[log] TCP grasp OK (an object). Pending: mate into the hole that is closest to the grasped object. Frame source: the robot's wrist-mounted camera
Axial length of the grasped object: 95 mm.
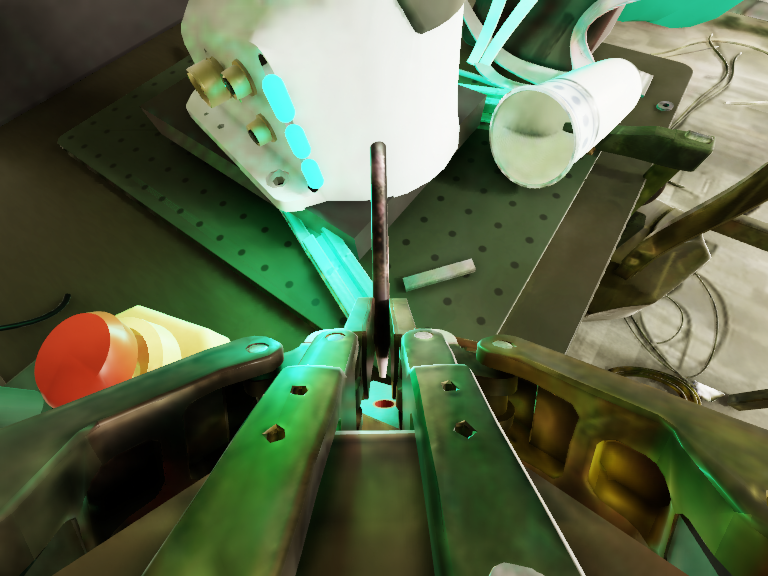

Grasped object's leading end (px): (382, 377)
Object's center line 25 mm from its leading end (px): (381, 315)
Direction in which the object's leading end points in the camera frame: [0.02, 1.00, -0.01]

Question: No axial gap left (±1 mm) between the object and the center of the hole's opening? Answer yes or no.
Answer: No
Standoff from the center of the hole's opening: 10.8 mm
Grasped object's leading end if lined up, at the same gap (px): (382, 377)
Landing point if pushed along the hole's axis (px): (384, 404)

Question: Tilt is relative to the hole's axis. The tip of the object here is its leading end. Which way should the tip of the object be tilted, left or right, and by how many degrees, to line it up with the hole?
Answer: Right, 3 degrees

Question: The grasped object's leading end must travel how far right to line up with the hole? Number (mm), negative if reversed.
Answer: -0.1

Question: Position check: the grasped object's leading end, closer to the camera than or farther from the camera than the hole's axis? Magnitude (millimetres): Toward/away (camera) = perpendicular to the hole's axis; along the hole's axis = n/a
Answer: 0.2 mm closer
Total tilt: 3°
